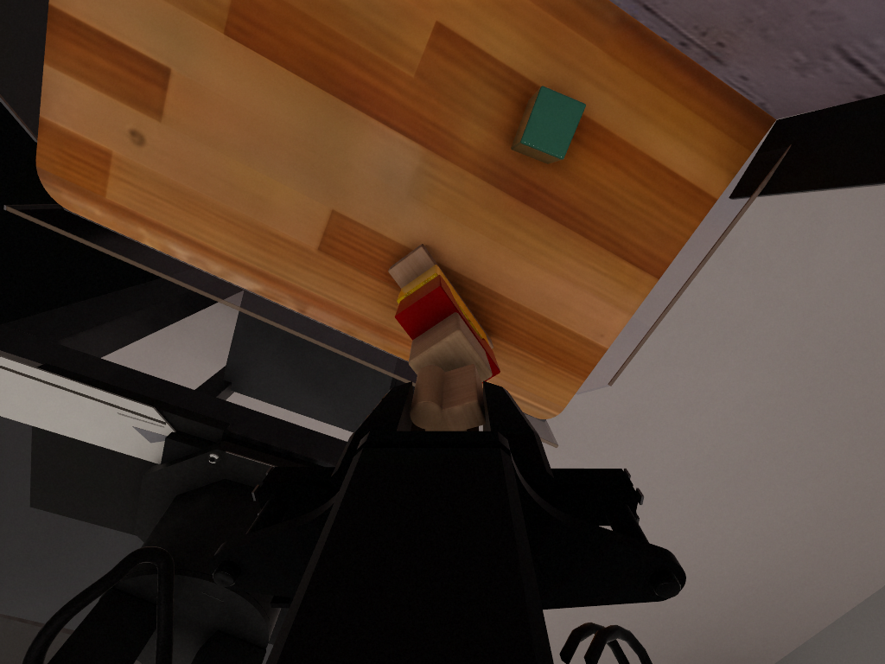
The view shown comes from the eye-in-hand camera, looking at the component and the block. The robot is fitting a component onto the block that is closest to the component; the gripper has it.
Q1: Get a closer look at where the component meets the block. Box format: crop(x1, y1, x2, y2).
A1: crop(390, 310, 540, 460)
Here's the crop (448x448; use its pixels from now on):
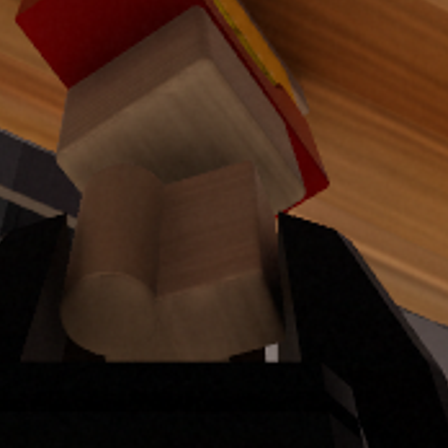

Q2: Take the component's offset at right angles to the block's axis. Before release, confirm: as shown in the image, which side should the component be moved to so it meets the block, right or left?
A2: Right

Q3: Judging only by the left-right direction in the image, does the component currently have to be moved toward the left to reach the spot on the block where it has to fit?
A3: No

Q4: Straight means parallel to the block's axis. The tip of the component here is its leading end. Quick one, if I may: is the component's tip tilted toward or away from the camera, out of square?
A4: Toward

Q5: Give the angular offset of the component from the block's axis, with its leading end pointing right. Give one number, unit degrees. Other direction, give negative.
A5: 3

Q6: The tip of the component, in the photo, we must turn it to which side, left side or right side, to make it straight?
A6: left

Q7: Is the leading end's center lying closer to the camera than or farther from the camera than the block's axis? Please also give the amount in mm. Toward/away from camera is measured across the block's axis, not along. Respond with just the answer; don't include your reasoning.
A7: 2 mm farther

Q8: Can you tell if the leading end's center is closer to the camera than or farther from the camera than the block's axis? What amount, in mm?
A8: 2 mm farther
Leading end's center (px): [176, 242]
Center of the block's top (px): [181, 180]
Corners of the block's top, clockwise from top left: [50, 160], [207, 58], [310, 199], [157, 291]
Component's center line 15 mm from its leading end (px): [173, 309]
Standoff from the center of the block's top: 15 mm
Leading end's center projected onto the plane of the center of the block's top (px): [174, 193]
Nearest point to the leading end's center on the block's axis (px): [184, 228]
